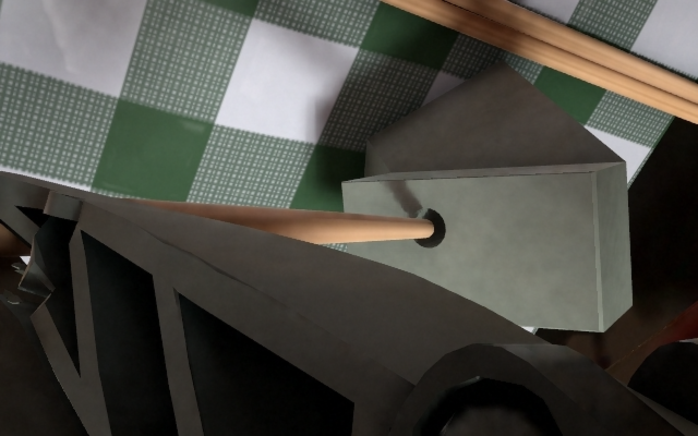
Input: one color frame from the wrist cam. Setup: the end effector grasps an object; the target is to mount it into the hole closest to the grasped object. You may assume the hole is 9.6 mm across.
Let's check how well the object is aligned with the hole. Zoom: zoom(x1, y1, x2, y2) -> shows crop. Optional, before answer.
zoom(340, 180, 470, 310)
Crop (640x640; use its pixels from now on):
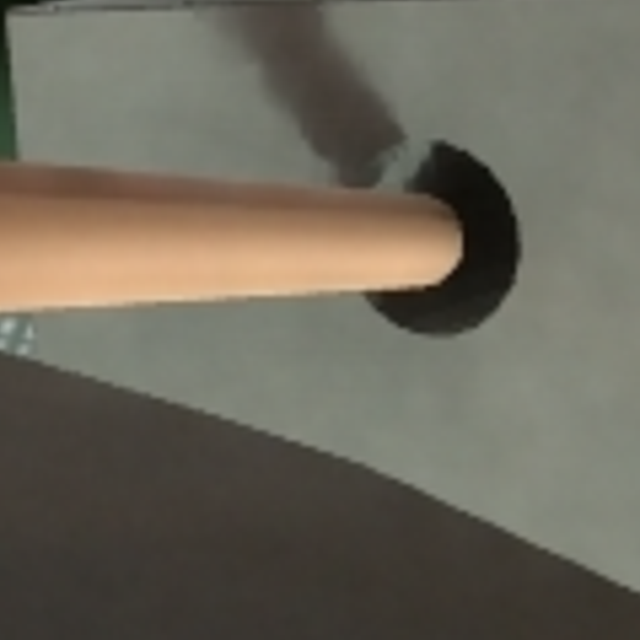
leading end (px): [426, 240]
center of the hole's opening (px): [430, 238]
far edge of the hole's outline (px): [347, 265]
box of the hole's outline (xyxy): [342, 140, 520, 336]
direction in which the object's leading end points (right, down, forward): [0.44, 0.02, 0.90]
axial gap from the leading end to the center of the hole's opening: 0.8 mm
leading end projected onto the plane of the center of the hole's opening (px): [434, 238]
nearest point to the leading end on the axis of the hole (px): [422, 241]
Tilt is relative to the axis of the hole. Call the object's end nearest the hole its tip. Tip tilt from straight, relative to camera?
10° away from the camera.
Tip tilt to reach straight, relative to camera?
10° toward the camera.
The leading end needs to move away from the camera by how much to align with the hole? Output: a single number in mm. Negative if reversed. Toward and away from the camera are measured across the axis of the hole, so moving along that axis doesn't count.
0.2
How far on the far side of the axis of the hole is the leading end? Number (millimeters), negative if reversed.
-0.2
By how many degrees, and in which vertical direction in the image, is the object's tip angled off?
6° down
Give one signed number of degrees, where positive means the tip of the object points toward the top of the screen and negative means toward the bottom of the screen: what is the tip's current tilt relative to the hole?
-6
